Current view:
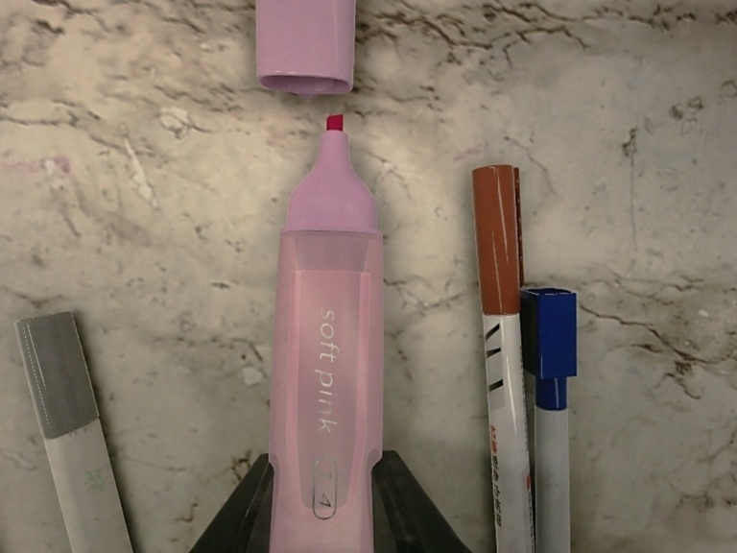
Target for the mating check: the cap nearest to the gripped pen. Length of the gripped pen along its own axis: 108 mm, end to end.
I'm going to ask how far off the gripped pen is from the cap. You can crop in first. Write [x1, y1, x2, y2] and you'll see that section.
[210, 0, 440, 230]
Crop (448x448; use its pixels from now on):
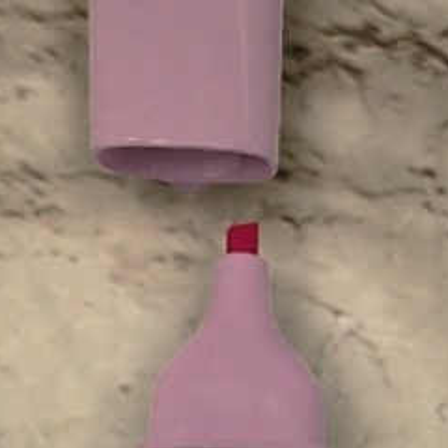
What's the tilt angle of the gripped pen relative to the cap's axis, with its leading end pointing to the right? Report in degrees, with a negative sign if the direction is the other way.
1
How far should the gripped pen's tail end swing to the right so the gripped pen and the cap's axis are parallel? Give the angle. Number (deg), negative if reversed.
1
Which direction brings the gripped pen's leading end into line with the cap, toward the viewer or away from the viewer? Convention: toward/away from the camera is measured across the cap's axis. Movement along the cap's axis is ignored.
Away
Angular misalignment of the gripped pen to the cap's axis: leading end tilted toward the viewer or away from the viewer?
Away
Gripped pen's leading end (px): (243,221)
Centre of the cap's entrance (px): (186,165)
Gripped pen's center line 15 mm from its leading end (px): (240,333)
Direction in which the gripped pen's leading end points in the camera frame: [0.02, -1.00, 0.10]
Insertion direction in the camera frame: [0.03, -0.99, -0.11]
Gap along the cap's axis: 7.2 mm
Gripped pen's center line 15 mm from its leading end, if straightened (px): (241,339)
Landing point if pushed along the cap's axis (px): (244,163)
